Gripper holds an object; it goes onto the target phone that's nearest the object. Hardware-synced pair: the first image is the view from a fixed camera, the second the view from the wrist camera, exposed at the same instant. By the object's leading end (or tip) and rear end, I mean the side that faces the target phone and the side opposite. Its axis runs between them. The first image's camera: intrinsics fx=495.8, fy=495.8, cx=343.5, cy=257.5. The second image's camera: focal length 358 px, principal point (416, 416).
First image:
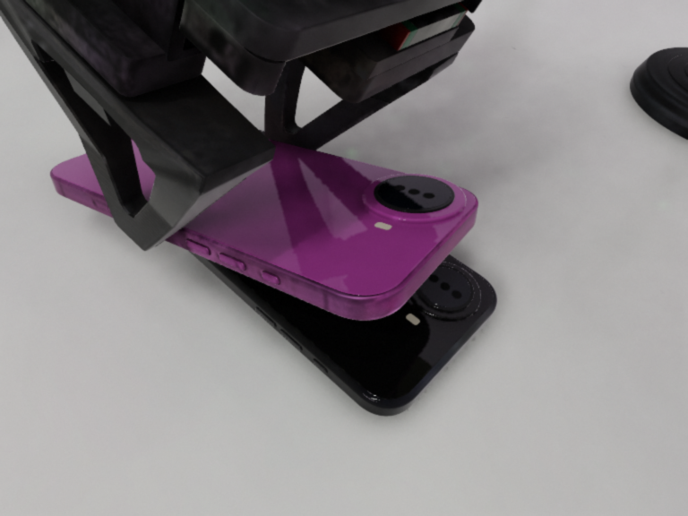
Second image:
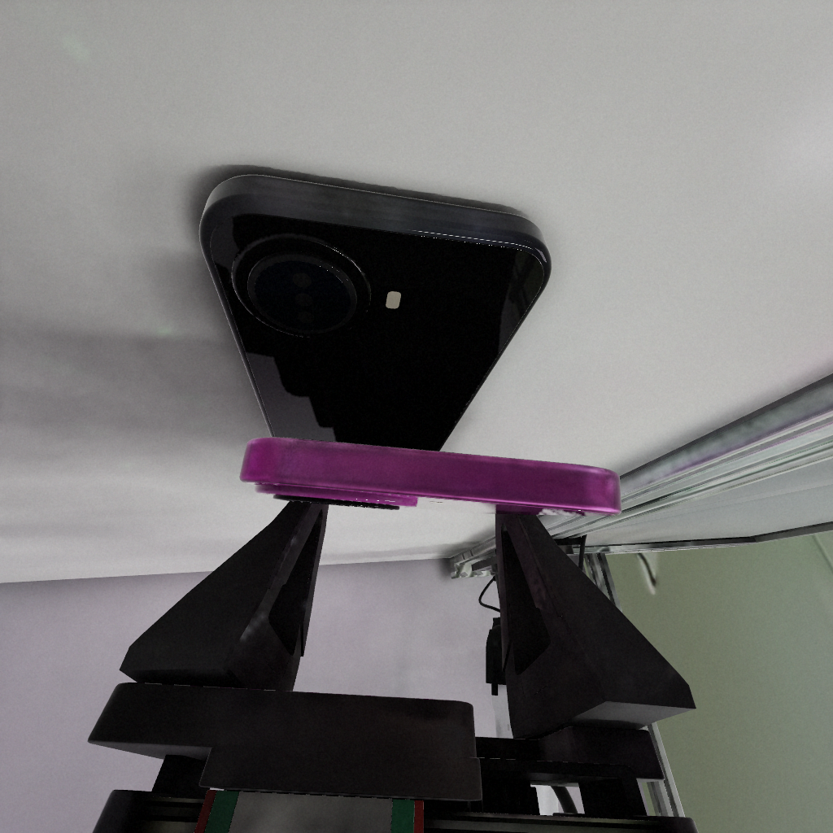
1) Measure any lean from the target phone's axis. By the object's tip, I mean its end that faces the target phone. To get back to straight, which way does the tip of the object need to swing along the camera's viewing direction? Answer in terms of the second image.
Away from the camera

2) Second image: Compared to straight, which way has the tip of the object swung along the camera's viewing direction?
Toward the camera

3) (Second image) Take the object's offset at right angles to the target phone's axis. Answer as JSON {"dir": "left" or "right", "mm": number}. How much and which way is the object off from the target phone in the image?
{"dir": "right", "mm": 16.6}

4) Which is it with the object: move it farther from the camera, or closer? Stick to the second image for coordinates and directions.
Move it closer to the camera, 12.7 mm.

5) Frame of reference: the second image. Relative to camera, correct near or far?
Near

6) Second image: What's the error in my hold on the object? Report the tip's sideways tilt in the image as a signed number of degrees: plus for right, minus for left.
8°

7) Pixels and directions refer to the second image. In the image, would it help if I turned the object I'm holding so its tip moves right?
No
